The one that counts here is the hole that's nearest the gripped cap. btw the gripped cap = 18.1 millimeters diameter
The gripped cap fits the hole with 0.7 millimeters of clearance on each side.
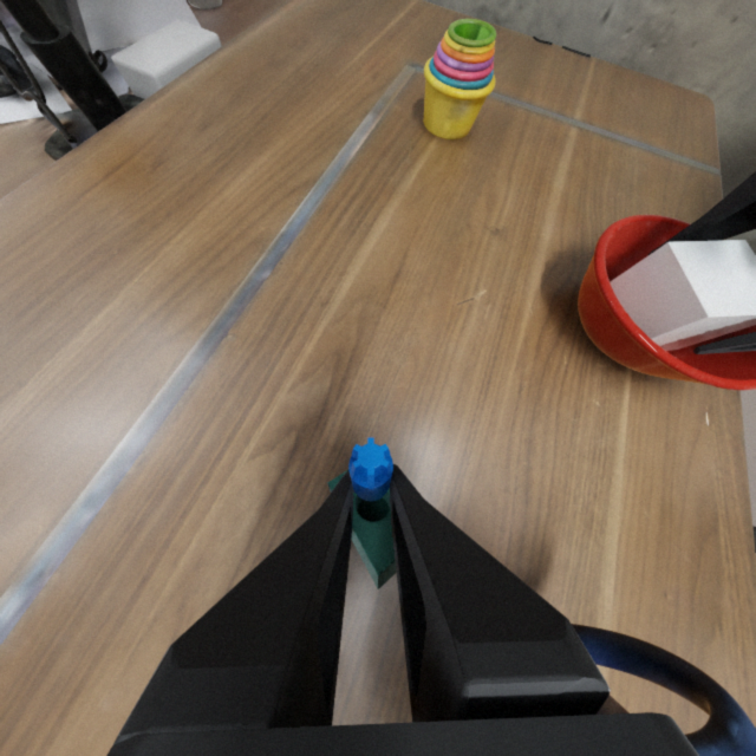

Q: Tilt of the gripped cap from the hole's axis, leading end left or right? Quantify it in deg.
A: 1° left
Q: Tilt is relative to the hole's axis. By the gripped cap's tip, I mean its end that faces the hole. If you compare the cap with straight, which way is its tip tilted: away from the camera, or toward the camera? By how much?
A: Away from the camera, 7 degrees
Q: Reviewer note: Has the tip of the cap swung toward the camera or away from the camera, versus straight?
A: The tip has swung 7° away from the camera.
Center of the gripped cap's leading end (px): (371, 480)
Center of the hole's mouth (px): (373, 501)
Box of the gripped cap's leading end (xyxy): [352, 462, 390, 501]
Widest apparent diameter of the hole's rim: 38 px
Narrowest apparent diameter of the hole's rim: 36 px
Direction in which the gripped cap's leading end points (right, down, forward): [-0.02, 0.67, 0.74]
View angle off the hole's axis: 21°
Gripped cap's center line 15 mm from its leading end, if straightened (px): (370, 464)
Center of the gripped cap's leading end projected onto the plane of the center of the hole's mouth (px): (372, 502)
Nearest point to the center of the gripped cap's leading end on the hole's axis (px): (372, 479)
